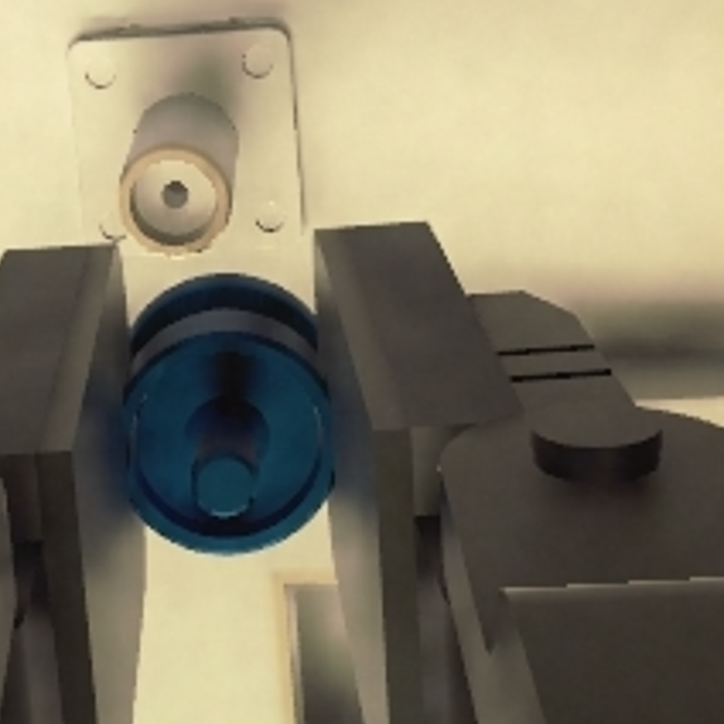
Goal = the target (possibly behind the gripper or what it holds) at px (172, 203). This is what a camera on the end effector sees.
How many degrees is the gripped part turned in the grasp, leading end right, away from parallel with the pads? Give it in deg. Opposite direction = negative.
+1
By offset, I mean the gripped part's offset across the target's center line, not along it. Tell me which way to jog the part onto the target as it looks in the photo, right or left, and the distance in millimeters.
Left, 6 millimeters
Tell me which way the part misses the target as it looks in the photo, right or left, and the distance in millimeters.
Right, 6 millimeters
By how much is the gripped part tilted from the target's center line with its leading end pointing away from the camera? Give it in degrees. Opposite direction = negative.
+7
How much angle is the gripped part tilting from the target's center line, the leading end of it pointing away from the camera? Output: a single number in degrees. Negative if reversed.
+7
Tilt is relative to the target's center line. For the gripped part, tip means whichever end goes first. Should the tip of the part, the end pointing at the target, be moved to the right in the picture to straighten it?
Yes
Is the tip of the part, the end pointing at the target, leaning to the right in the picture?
No
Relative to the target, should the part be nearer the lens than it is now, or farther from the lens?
Nearer
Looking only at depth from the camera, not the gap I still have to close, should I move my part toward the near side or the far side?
Toward the near side.
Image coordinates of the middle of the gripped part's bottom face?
[227, 374]
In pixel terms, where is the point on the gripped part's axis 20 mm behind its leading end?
[228, 472]
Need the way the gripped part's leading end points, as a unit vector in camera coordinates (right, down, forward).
[0.02, -0.21, 0.98]
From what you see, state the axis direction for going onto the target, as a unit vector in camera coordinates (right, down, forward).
[0.08, -0.31, 0.95]
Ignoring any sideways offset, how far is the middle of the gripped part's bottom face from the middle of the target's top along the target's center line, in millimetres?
13 mm
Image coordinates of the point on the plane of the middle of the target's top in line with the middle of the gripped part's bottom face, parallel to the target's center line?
[238, 306]
